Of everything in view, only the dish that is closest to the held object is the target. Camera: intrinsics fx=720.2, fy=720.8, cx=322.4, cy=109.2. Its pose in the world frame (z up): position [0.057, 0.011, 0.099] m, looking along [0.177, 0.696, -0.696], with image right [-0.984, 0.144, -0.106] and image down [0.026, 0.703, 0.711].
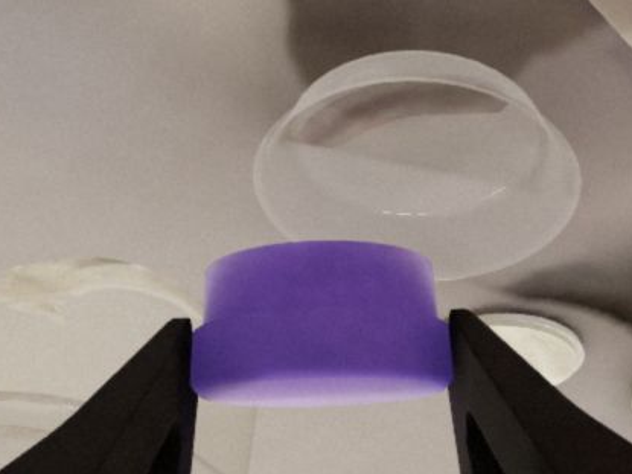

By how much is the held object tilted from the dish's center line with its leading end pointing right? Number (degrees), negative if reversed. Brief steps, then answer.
Leading end at (319, 273)
10 mm back along its center line: (320, 335)
If it were straight, that would be at (312, 329)
The difference has a component of 8.1 px right
At about 6.3 px/mm, that's 8.1 / 6.3 = 1.3 mm
Its back end leans asin(1.3 / 10) = 7° that way, so its leading end points left
Answer: -7
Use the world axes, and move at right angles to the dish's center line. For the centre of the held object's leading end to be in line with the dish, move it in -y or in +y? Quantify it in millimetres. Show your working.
Move right ≈ 15.1 mm, along [-0.99, 0.14, 0.00]
Move away from the camera ≈ 2.2 mm, along [0.14, 0.99, 0.00]
y: 15.1 × 0.14 + 2.2 × 0.99 = 4.3 mm
Answer: +y, 4.3 mm
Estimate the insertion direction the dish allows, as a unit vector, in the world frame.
[0.00, 0.00, -1.00]
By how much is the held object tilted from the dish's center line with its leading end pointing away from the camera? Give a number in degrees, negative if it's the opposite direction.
-17
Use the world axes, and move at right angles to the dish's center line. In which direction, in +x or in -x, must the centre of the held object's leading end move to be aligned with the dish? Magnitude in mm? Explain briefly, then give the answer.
Move right ≈ 15.1 mm, along [-0.99, 0.14, 0.00]
Move away from the camera ≈ 2.2 mm, along [0.14, 0.99, 0.00]
x: 15.1 × -0.99 + 2.2 × 0.14 = -14.6 mm
Answer: -x, 14.6 mm
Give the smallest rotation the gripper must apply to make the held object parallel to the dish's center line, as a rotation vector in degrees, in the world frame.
[18, 5, 0]
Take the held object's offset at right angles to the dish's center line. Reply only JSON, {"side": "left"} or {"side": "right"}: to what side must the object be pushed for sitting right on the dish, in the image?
{"side": "right"}
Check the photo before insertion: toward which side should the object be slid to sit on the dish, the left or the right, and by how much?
The right, 15.1 mm
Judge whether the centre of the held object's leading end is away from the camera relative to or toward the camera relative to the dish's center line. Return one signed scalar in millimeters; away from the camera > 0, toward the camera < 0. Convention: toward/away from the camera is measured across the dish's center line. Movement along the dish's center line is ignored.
-2.2
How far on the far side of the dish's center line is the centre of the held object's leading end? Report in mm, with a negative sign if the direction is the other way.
-2.2
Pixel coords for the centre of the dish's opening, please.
(411, 193)
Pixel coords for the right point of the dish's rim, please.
(567, 206)
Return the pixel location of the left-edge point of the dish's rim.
(261, 180)
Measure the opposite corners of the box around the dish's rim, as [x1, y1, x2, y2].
[262, 83, 569, 275]
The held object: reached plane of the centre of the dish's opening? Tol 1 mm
no
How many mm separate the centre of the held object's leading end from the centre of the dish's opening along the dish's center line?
20.3 mm
